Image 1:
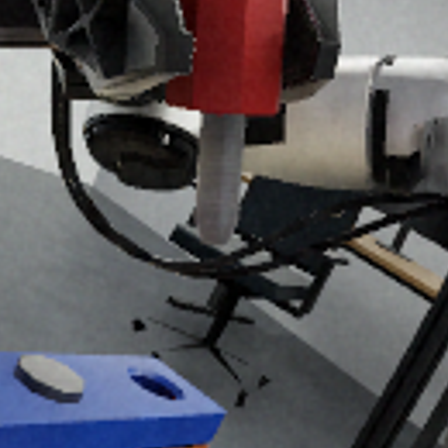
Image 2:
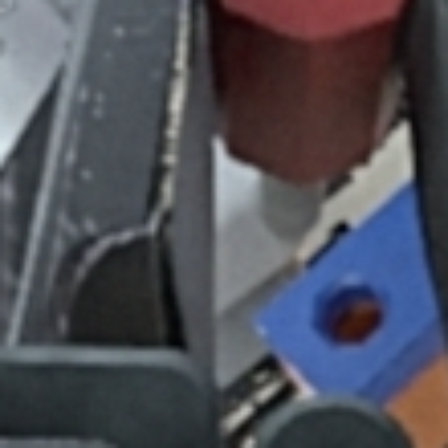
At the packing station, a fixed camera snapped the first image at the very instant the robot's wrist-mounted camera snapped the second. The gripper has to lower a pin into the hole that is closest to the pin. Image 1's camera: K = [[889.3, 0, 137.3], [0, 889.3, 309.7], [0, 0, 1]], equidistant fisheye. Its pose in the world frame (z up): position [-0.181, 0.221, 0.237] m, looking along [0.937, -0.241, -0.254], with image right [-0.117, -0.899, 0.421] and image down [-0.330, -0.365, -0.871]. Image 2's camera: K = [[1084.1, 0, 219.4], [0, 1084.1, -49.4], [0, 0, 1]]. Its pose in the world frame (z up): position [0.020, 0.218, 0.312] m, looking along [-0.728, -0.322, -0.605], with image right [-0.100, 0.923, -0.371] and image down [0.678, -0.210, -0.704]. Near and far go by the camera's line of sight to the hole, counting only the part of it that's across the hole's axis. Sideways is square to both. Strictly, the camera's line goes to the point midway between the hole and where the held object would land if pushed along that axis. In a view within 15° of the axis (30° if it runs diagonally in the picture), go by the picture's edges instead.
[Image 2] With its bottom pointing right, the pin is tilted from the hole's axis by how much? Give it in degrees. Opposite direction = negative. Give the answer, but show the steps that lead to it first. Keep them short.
Bottom at (288, 228)
30 mm back along its center line: (303, 50)
If it were straight, that would be at (180, 50)
The difference has a component of 104.1 px right
At about 10.92 px/mm, that's 104.1 / 10.92 = 9.5 mm
Its back end leans asin(9.5 / 30) = 18° that way, so its bottom points left
Final answer: -18

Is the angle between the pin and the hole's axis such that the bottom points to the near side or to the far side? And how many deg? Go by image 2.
12° to the far side

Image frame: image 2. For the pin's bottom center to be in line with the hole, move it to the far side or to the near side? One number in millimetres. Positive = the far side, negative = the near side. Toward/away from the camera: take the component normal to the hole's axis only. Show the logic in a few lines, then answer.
Image 2: bottom at (288, 228), hole at (350, 310)
Image 1: bottom at (214, 243), hole at (155, 383)
Let g be the gap along the axis, d the offset away from image 2's camera, and s the offset to the right in image 2
s ≈ -1.3 mm
In image 2 it looks 10.6 mm out along the axis: 0.55 g + 0.83 d + 0.01 s = 10.6
In image 1 it looks 24.2 mm out along the axis: 0.95 g - 0.22 d - 0.23 s = 24.2
Solving: g = 24.4 mm, d = -3.4 mm
Final answer: 3.4
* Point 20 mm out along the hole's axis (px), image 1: (209, 275)
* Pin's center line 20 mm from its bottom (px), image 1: (223, 119)
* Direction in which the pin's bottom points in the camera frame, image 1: [-0.05, 0.95, 0.30]
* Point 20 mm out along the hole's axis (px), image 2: (298, 222)
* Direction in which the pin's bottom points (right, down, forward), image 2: [0.00, 0.71, 0.70]
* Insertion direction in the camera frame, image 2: [0.37, 0.70, 0.61]
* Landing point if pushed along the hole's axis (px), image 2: (354, 337)
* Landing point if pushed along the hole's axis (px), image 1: (150, 373)
